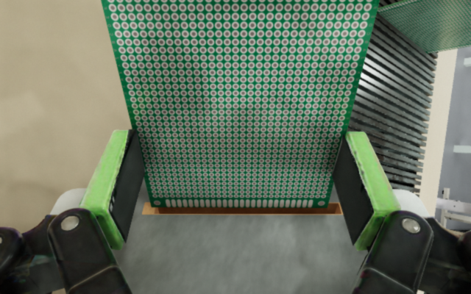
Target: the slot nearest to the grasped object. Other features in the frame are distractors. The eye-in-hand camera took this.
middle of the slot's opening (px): (247, 208)
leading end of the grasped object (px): (239, 206)
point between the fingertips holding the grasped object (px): (239, 134)
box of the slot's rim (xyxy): [153, 202, 341, 214]
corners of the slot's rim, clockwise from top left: (156, 202), (338, 203), (341, 214), (153, 213)
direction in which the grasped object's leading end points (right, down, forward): [0.00, 0.79, 0.62]
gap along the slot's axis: 1.0 mm
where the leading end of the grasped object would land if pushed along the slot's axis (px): (239, 207)
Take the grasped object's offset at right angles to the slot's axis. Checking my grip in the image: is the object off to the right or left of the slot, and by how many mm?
Left, 3.9 mm
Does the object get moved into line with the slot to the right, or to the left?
right
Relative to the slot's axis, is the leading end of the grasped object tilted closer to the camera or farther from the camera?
closer
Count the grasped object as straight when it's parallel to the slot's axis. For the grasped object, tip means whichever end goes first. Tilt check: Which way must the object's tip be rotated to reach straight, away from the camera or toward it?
The tip must be rotated 4° away from the camera.
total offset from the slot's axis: 3.9 mm
